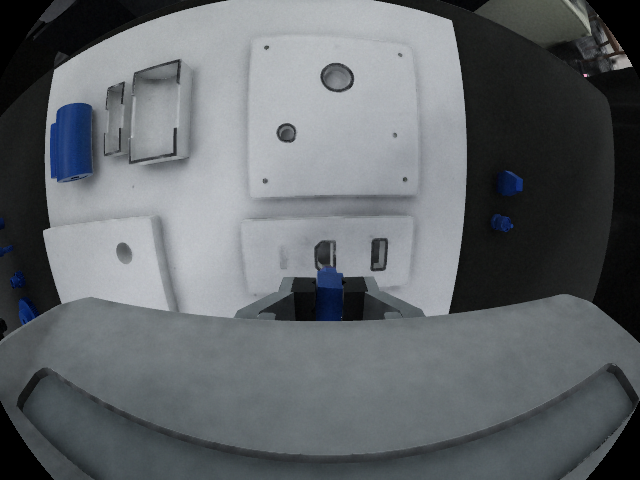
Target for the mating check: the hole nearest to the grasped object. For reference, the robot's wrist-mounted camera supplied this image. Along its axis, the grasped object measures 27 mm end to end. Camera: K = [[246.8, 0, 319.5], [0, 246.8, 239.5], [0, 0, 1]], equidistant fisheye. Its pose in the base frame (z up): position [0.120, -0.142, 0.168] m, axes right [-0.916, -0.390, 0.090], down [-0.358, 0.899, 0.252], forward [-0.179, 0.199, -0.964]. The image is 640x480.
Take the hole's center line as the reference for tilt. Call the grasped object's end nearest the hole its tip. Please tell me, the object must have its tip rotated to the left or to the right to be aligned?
To the left.
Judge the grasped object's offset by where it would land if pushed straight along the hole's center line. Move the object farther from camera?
No
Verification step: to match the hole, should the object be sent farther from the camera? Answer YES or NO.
NO
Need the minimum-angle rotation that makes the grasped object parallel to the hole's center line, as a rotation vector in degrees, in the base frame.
[2, -1, 0]
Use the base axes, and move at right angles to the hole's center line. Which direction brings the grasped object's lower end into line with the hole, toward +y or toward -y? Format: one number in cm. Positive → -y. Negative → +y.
0.3
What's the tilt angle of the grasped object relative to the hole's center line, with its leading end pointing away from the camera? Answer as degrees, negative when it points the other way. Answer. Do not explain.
-1
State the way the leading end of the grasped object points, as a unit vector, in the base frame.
[-0.01, -0.04, -1.00]
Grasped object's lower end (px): [325, 281]
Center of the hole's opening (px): [325, 257]
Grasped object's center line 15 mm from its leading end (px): [328, 295]
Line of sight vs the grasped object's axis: 27°
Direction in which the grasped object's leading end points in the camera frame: [-0.06, -0.29, 0.96]
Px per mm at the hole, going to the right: 1.5
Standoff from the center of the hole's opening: 3.4 cm
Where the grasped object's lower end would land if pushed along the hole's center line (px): [320, 260]
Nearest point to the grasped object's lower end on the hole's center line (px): [332, 277]
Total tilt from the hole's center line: 3°
